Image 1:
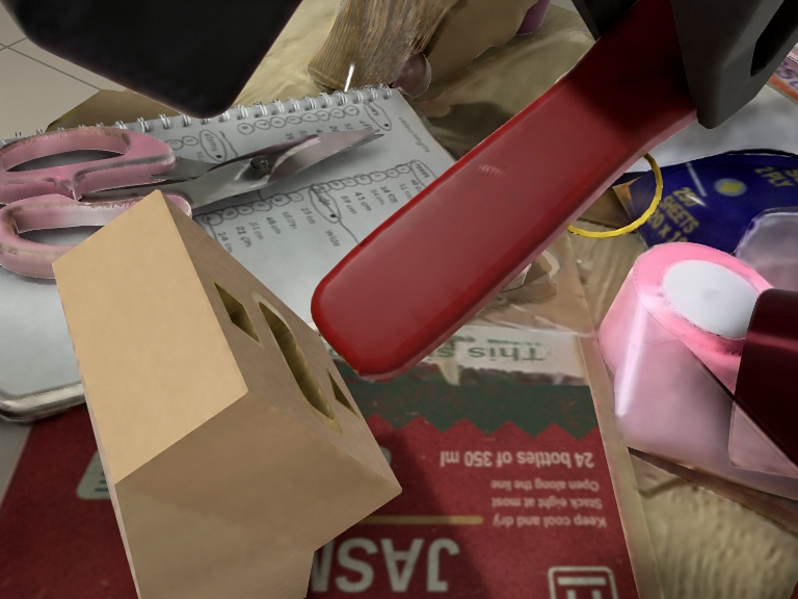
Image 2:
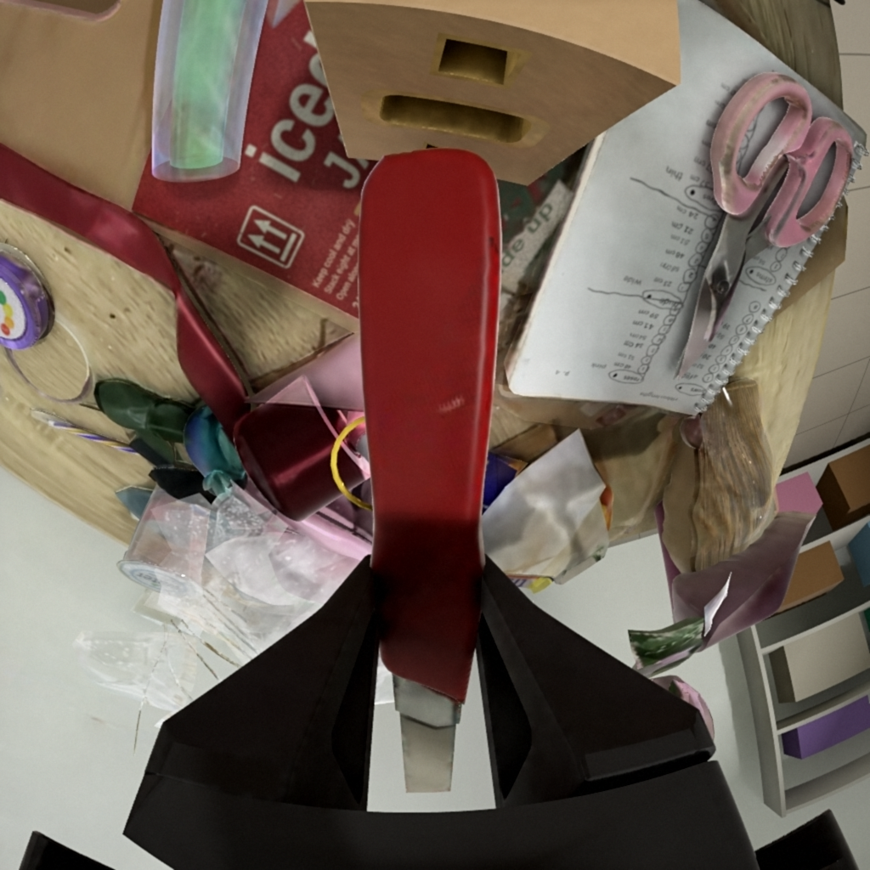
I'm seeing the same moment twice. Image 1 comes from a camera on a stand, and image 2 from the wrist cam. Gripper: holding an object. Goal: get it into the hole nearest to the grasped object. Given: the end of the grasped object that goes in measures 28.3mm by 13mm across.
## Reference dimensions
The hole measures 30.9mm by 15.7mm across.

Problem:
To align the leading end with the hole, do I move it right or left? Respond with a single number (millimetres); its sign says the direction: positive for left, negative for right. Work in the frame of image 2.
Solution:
-3
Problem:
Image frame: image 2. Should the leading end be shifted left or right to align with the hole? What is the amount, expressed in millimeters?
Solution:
3 mm right
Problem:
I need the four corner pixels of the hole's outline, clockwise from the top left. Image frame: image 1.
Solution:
(254, 295), (286, 324), (338, 424), (306, 402)
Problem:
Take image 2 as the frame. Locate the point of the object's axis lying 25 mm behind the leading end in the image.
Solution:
(430, 269)
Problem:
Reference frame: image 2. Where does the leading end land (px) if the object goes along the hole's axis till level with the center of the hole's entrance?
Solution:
(436, 118)
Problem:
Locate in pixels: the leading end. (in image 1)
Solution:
(335, 350)
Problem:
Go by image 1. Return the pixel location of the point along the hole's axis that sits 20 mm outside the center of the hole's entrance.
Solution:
(369, 309)
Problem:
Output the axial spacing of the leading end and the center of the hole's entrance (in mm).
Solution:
9
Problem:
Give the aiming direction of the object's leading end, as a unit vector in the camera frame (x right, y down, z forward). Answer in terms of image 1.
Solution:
[-0.75, 0.66, -0.01]
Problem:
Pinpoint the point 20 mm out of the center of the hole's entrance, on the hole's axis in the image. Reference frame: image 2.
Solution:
(440, 205)
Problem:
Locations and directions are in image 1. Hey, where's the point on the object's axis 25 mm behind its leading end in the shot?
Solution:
(420, 276)
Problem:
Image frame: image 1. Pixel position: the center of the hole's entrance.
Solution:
(295, 359)
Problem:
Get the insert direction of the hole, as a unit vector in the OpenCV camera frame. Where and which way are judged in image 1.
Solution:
[-0.82, 0.57, 0.04]
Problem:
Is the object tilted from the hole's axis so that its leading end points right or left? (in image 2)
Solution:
left
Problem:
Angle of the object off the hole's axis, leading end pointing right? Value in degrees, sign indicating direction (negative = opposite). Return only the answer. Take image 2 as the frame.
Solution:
-7
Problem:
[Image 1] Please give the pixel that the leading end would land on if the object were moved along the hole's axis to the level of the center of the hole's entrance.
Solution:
(303, 372)
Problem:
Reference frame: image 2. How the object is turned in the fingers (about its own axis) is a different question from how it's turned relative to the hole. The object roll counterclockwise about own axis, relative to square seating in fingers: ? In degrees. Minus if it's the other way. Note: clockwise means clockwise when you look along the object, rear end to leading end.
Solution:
13
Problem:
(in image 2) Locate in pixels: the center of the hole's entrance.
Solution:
(453, 119)
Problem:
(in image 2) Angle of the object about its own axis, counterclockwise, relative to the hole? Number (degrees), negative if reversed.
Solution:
17
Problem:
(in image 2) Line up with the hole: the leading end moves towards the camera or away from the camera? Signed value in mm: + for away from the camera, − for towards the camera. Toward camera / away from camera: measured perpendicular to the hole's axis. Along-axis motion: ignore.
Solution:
-1
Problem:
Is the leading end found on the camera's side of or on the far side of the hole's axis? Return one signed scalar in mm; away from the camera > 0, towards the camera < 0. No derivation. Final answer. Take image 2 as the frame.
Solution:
1
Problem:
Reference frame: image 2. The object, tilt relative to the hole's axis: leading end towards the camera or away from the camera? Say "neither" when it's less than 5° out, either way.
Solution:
neither
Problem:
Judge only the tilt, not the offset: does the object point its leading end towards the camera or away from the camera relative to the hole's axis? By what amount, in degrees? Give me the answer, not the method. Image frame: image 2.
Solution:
1° away
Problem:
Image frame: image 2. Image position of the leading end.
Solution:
(431, 154)
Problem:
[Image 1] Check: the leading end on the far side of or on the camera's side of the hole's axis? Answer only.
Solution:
camera's side
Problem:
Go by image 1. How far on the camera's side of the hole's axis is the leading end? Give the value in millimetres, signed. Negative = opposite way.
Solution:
1
